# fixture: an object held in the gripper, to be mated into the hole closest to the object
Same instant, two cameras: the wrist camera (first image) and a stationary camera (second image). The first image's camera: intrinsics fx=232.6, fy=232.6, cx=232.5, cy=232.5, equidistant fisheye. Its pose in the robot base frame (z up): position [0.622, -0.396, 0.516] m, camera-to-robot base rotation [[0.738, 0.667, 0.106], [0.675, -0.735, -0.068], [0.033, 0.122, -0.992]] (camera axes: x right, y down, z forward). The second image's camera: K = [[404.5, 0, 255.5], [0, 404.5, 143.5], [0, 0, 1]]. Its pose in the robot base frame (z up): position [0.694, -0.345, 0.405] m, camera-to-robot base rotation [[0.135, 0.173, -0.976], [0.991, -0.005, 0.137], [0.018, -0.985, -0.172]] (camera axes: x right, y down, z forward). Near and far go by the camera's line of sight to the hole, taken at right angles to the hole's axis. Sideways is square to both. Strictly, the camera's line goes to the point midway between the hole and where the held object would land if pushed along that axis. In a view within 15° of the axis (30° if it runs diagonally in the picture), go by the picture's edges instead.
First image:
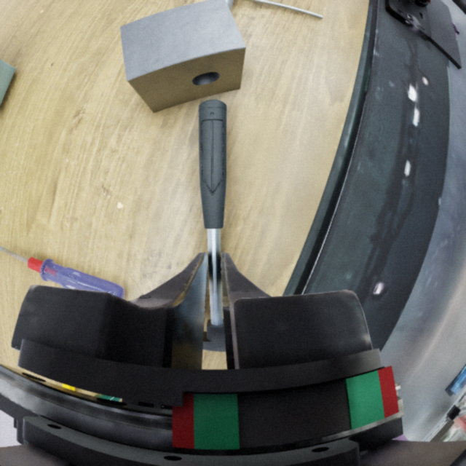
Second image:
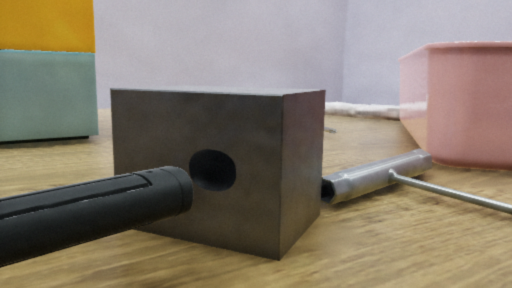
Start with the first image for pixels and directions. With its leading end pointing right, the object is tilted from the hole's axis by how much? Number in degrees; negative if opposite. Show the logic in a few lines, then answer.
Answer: Leading end at (212, 103)
50 mm back along its center line: (212, 176)
If it were straight, that would be at (232, 173)
The difference has a component of 20.2 px left
At about 1.6 px/mm, that's 20.2 / 1.6 = 12.6 mm
Its rear end leans asin(12.6 / 50) = 15° that way, so its leading end points right
So: 15
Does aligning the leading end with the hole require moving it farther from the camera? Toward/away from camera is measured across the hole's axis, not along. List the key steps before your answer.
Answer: The first image: leading end at (212, 103), hole at (206, 78)
The second image: leading end at (178, 189), hole at (211, 170)
Let g be the gap along the axis, d the offset away from the first image's camera, and s the offset to the right in the first image
s ≈ -0.4 mm
In the first image it looks 17.8 mm out along the axis: 0.86 g + 0.52 d = 17.8
In the second image it looks 1.4 mm across the axis (down is positive): 0.93 d + 0.37 s = 1.4
Solving: g = 19.7 mm, d = 1.7 mm
So: No
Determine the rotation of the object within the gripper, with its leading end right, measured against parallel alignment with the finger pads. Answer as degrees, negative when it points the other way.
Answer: 0
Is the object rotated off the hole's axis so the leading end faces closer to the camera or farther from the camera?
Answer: Farther
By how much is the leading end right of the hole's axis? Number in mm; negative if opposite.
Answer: -0.4
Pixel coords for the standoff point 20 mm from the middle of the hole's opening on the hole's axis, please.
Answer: (213, 102)
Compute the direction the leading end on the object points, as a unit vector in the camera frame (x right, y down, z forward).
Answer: [-0.01, -1.00, -0.10]
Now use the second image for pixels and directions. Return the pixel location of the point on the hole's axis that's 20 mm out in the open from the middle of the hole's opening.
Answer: (178, 183)
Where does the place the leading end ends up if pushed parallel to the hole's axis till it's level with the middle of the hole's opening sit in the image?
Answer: (211, 175)
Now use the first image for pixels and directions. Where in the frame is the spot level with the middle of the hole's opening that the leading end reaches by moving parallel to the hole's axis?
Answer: (205, 80)
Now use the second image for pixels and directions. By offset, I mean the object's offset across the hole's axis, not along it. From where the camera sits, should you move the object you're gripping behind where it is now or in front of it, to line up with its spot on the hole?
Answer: In front
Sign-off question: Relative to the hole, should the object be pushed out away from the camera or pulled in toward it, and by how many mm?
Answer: In toward the camera, 1.0 mm
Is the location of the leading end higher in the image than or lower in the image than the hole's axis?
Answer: Lower
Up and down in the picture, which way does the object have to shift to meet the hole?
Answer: Up
